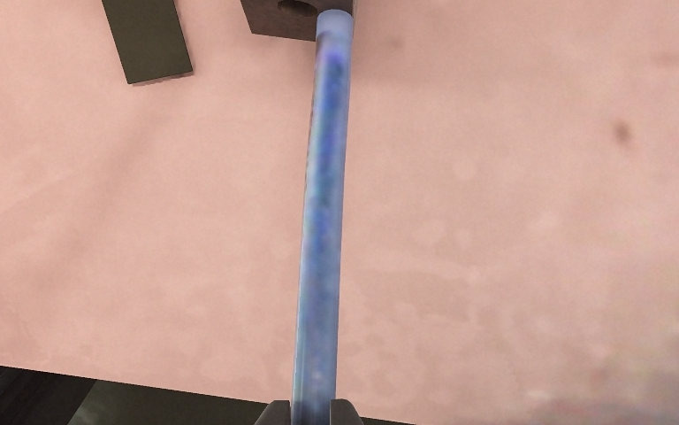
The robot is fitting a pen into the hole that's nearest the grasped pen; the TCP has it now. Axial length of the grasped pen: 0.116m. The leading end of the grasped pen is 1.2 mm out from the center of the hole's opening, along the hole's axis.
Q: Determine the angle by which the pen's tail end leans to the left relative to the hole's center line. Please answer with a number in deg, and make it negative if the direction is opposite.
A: -4
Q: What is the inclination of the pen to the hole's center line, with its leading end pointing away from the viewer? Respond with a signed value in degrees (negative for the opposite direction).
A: 14
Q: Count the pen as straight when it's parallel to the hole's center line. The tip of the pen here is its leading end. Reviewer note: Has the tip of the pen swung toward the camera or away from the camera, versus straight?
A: The tip has swung 14° away from the camera.
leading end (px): (335, 20)
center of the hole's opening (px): (297, 8)
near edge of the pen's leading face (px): (337, 9)
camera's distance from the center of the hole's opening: 15.0 cm
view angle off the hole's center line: 68°
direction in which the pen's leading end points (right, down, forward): [0.04, -0.94, 0.35]
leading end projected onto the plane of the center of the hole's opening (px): (336, 14)
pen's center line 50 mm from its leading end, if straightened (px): (301, 260)
